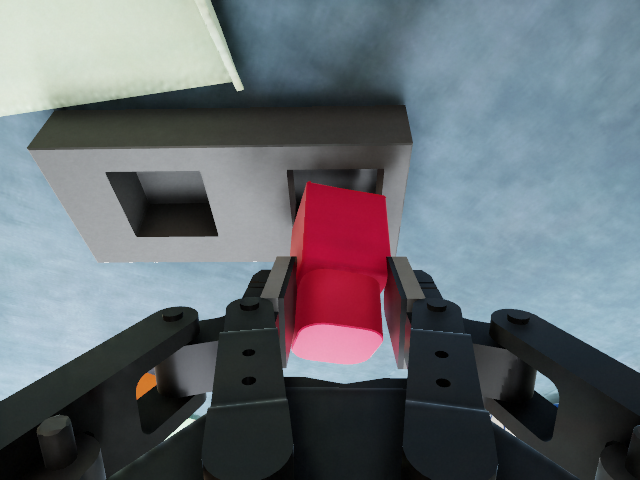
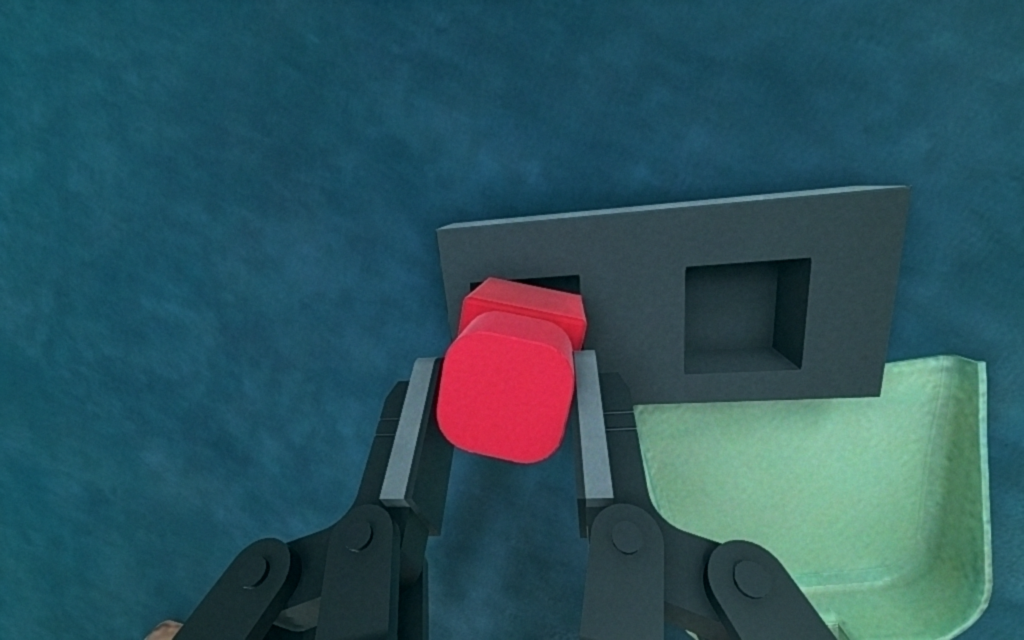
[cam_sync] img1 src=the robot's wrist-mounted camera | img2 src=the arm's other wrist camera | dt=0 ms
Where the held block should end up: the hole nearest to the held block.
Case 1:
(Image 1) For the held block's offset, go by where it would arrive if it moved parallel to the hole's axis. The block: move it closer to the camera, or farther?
Closer

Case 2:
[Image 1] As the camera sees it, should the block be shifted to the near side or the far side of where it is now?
the near side

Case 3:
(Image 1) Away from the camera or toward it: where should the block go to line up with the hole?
Toward it

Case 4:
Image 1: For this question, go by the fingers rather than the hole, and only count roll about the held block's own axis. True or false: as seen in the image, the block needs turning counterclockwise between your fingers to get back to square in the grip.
True

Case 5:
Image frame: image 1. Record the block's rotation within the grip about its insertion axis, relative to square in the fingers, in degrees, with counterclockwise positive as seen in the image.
-15°

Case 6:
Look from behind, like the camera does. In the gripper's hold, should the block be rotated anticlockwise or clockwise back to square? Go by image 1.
It should be rotated anticlockwise by 15 degrees.

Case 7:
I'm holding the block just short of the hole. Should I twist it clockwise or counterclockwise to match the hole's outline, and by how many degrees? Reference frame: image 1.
Counterclockwise, 15 degrees.

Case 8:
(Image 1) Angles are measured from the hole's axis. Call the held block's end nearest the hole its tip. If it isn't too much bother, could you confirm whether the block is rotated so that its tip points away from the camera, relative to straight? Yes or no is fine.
No
